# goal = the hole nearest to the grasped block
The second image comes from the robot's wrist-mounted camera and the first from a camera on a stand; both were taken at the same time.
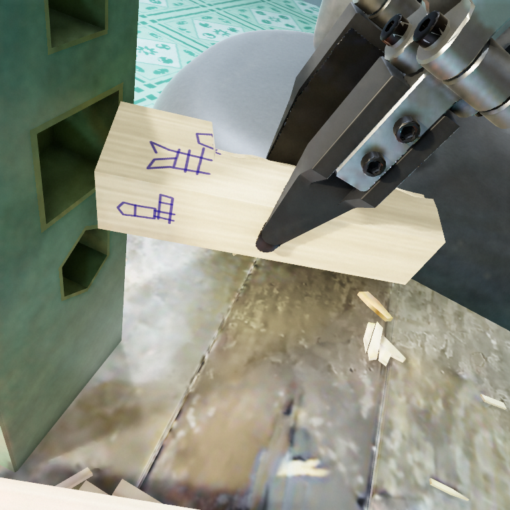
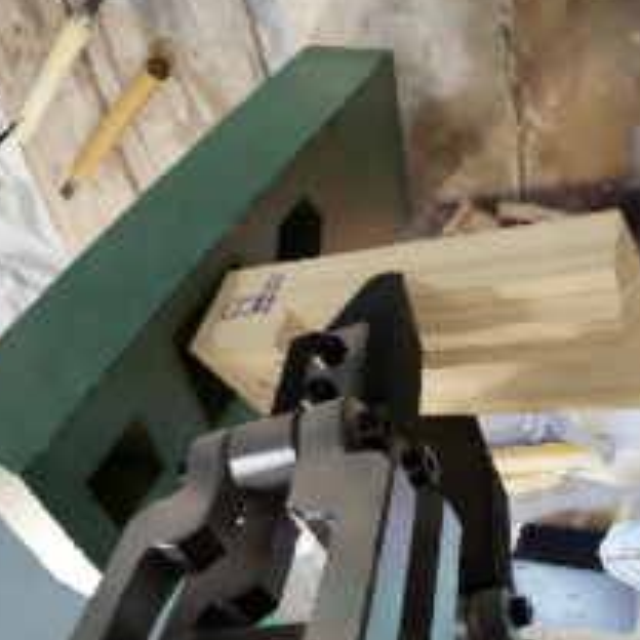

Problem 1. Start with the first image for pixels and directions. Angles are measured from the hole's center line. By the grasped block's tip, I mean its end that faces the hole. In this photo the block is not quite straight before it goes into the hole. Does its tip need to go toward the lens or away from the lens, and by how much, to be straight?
Away from the lens, 17°
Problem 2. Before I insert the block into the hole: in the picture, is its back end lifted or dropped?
Lifted
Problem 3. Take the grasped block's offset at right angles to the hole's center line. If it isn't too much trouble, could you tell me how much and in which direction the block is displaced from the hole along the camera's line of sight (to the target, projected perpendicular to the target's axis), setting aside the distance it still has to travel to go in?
2.5 mm away from the camera
